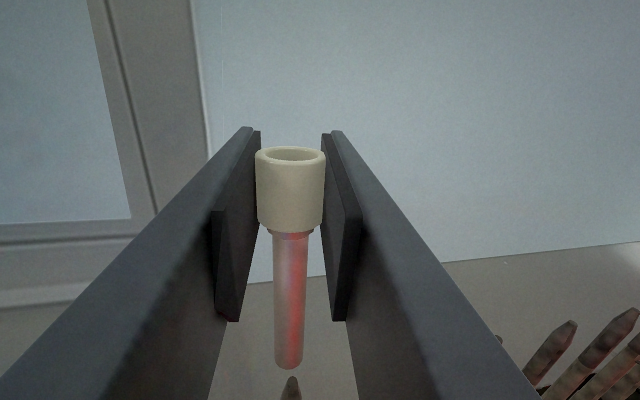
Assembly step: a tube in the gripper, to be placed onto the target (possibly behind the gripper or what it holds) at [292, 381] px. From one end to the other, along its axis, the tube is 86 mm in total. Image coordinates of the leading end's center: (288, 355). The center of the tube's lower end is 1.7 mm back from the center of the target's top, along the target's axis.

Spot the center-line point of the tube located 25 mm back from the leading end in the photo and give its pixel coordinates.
(289, 311)
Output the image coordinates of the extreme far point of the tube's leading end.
(289, 342)
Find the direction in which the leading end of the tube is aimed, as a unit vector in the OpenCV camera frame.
[-0.06, 0.92, 0.39]
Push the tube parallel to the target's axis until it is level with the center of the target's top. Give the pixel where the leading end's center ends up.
(288, 358)
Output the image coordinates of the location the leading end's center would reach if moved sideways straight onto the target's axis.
(292, 378)
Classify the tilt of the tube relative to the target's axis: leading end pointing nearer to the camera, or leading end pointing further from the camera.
Nearer
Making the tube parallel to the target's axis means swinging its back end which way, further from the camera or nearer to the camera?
Nearer
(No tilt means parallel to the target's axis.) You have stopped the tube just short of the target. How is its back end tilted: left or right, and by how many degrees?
Left, 1.9°
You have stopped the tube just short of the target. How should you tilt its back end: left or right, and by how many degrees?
Right, 1.9°
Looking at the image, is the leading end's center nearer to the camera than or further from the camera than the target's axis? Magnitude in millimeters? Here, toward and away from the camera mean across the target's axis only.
9.1 mm further
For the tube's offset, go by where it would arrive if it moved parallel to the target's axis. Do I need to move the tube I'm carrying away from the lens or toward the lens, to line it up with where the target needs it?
I need to move it toward the lens.
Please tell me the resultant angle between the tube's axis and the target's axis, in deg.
5.3
